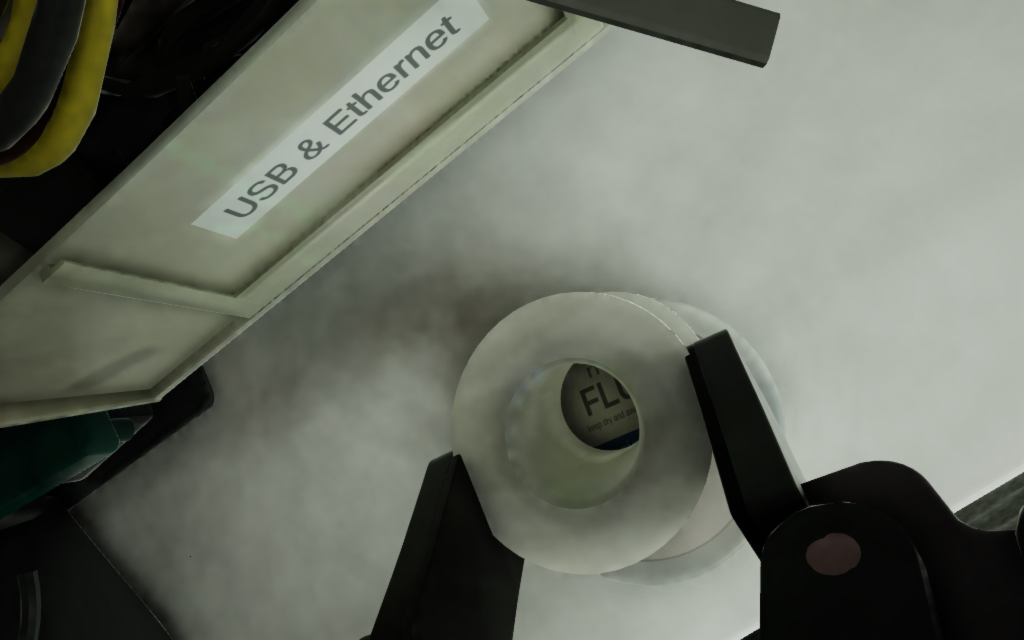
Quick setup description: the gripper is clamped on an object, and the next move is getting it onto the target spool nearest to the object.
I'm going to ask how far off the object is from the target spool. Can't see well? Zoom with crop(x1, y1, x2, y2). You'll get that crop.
crop(230, 10, 860, 640)
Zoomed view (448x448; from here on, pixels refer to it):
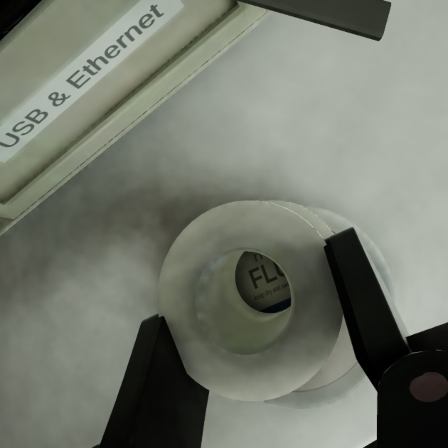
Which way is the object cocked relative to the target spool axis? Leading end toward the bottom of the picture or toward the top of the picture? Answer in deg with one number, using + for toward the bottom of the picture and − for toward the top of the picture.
-6.6
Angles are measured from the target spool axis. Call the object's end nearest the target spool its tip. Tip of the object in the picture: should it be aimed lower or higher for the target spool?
lower
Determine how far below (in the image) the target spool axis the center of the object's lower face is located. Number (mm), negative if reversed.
-8
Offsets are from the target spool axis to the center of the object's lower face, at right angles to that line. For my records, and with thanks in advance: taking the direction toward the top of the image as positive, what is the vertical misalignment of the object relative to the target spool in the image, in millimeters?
+8 mm
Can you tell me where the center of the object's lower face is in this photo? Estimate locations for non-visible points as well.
[269, 276]
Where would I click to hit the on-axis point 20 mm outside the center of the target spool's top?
[279, 311]
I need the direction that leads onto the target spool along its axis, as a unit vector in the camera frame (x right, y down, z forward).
[0.33, 0.10, 0.94]
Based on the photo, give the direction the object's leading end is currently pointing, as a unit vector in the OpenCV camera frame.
[0.35, -0.02, 0.94]
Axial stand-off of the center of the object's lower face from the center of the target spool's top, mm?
Unclear when looking along the axis: probably 0 to 11 mm. A look from the side would help.
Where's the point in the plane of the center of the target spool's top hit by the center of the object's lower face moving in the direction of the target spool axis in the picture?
[271, 276]
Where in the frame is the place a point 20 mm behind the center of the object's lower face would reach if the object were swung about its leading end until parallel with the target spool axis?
[254, 278]
